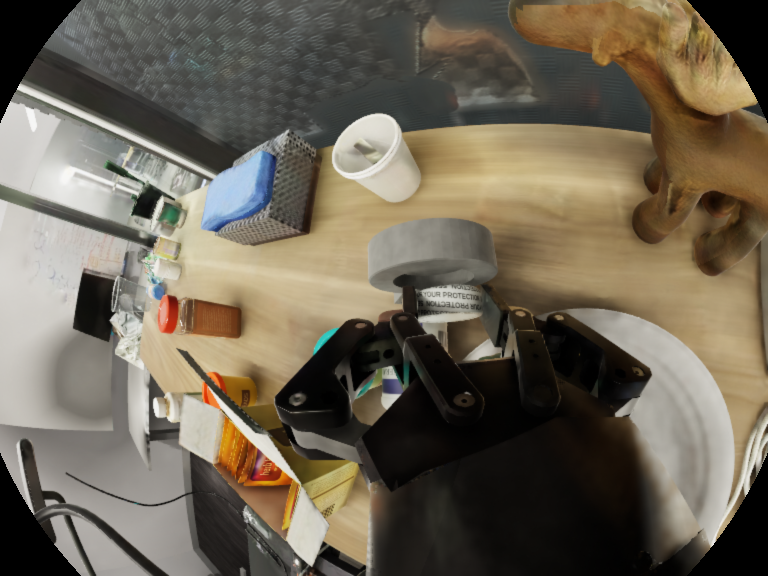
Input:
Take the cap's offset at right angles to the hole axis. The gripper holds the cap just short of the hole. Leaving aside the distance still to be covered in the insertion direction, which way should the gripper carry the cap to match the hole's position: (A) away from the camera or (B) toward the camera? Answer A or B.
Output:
B
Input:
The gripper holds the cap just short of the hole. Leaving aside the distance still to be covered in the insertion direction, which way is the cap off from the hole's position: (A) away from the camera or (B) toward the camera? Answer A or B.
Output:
A
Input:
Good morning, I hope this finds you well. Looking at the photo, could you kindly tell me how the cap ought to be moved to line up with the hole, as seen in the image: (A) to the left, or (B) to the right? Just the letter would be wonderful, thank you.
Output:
A
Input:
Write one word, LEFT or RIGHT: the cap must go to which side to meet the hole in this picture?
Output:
LEFT
